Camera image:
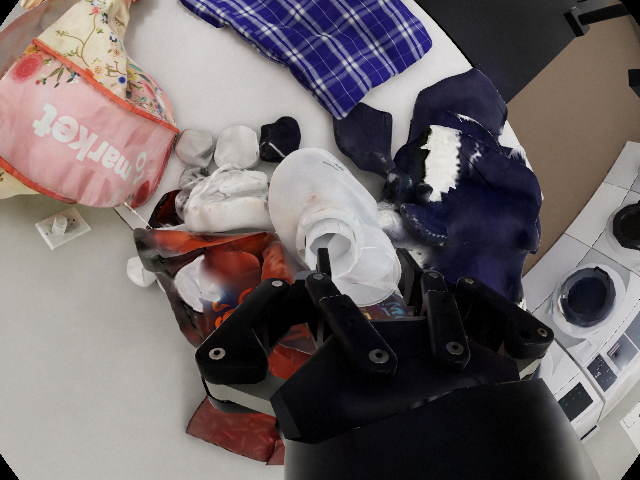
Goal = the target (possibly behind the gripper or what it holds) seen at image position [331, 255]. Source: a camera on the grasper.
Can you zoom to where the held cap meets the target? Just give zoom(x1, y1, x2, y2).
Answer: zoom(270, 150, 440, 320)
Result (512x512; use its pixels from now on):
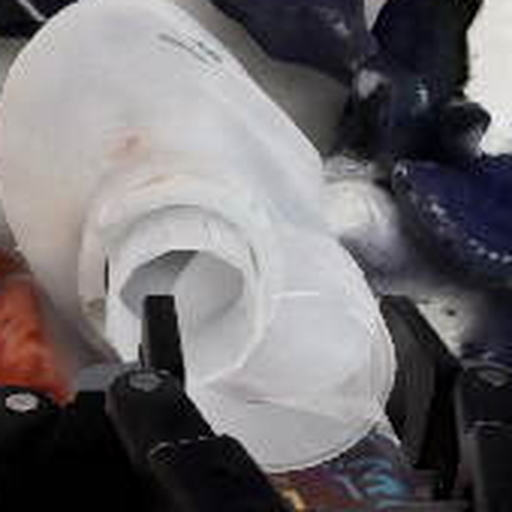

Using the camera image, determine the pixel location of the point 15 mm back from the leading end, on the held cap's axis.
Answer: (280, 357)

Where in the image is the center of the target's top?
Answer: (186, 317)

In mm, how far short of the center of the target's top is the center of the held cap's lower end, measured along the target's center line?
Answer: 22.0 mm

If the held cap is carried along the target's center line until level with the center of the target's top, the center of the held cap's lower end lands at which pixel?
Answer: (256, 283)

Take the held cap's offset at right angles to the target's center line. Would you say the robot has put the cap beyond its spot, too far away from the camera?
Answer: No

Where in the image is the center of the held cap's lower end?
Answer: (269, 320)

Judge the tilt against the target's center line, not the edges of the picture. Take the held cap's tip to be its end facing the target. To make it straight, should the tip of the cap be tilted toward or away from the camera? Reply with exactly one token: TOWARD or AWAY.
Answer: AWAY

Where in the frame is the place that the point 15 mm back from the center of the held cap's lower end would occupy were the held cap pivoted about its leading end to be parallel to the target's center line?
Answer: (279, 351)

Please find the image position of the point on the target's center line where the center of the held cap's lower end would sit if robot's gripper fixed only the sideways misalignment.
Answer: (190, 357)

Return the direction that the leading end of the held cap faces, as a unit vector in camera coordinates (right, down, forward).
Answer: [-0.02, -0.45, 0.89]
